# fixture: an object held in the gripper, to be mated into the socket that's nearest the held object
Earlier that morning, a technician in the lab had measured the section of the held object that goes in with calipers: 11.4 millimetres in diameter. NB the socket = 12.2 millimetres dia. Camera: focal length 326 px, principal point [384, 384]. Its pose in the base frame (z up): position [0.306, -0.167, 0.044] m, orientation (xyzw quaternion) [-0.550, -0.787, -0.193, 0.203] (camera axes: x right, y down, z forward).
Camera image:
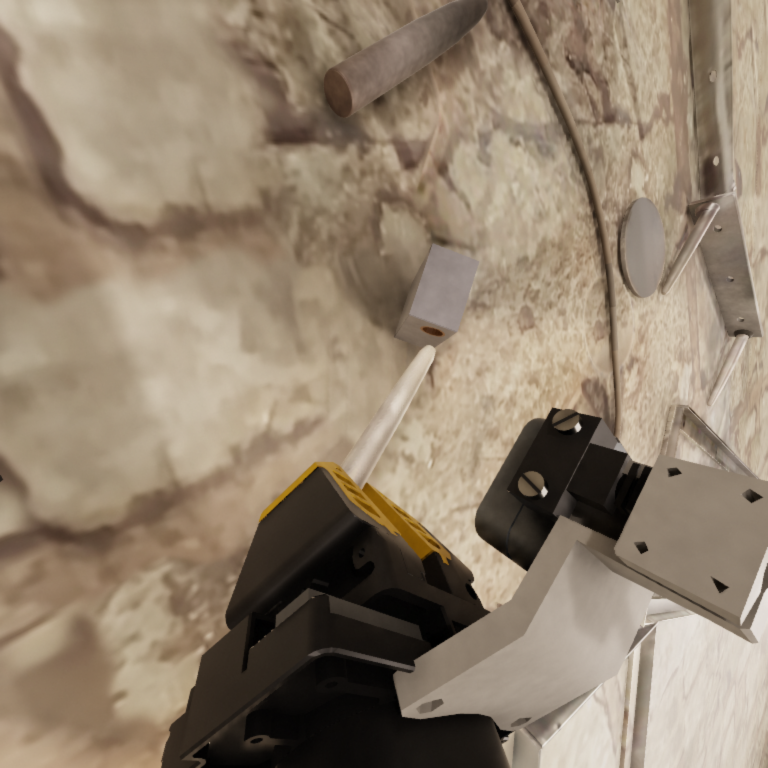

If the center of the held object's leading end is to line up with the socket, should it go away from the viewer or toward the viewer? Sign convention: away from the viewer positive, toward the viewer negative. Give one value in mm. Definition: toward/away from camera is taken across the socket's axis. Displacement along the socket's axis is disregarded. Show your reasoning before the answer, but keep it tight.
Leading end at [431, 347], socket at [432, 331]
Gap along the axis ≈ 10.1 mm
Pushed straight in, it lands at [436, 331]
Its miss has a component of 1.6 px toward the viewer
Scale that way ≈ 0.53 px/mm
Offset = 1.6 / 0.53 = 3.0 mm
So: +3.0

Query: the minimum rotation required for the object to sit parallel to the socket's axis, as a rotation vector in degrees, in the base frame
[0, -1, 16]

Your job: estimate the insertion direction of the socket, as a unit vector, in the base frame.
[-1.00, 0.00, 0.00]

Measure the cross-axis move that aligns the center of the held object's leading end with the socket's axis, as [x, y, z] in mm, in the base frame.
[0.0, 0.1, -3.6]

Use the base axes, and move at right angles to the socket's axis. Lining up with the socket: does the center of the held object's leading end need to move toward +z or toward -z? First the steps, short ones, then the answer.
Move to the right ≈ -2.1 mm, along [0.00, 0.79, 0.61]
Move away from the viewer ≈ 2.9 mm, along [0.00, 0.61, -0.79]
z: -2.1 × 0.61 + 2.9 × -0.79 = -3.6 mm
So: -z

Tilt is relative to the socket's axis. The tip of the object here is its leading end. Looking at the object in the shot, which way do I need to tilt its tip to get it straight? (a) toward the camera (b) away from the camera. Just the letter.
a

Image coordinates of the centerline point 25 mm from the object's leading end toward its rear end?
[408, 383]

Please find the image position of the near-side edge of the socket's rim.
[433, 328]

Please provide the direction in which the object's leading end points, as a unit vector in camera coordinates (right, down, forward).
[0.53, -0.82, 0.23]

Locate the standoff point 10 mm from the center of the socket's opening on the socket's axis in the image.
[427, 347]

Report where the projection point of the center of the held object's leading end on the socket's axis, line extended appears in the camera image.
[427, 347]

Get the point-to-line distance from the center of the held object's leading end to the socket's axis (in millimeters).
3.6 mm
